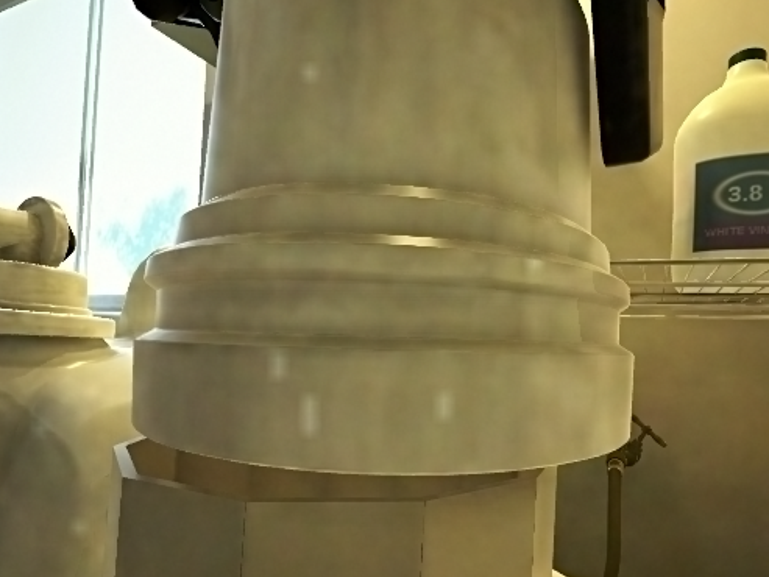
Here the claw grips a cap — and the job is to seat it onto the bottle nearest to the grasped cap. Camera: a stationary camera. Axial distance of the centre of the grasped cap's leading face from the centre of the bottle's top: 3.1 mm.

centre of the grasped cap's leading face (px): (395, 418)
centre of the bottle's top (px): (358, 436)
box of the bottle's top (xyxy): [117, 410, 553, 499]
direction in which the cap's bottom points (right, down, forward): [-0.05, 1.00, -0.03]
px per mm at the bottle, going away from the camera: 1.2
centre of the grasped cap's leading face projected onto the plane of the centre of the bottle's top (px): (394, 436)
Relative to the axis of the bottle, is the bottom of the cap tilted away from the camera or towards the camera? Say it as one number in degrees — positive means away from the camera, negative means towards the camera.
1
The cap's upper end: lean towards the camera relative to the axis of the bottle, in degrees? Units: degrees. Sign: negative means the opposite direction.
1
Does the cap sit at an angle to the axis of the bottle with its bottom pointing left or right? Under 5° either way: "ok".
ok
